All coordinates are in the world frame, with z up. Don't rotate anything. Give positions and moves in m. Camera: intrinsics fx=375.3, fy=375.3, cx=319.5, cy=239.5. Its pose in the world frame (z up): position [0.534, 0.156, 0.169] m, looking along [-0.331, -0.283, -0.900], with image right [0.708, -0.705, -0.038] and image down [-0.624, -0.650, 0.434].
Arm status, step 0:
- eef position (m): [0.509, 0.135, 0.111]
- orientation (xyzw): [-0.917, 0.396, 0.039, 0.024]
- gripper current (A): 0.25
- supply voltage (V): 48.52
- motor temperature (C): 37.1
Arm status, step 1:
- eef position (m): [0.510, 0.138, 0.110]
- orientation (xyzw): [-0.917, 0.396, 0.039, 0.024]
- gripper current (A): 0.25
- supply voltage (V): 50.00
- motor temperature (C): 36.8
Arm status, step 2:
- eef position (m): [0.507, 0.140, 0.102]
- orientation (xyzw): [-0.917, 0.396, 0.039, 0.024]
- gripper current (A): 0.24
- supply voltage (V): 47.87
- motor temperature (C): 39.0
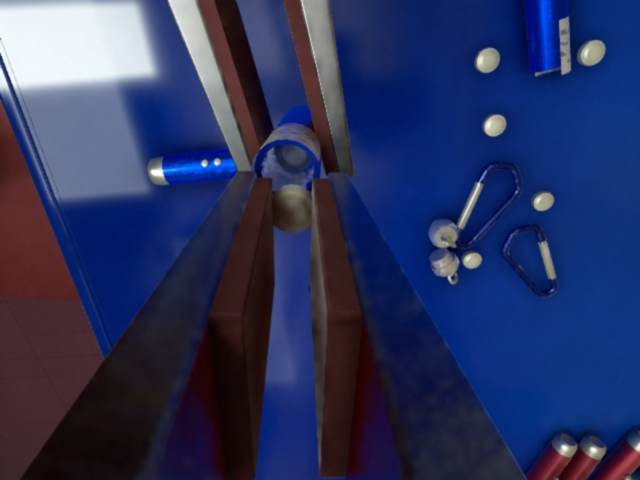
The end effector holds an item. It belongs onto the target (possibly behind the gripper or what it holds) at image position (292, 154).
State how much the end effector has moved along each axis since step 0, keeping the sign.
[-0.002, 0.005, -0.009]

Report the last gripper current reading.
0.24 A

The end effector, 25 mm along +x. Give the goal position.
[0.532, 0.140, 0.102]

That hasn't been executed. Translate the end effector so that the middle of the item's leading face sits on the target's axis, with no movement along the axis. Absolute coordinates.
[0.510, 0.146, 0.102]
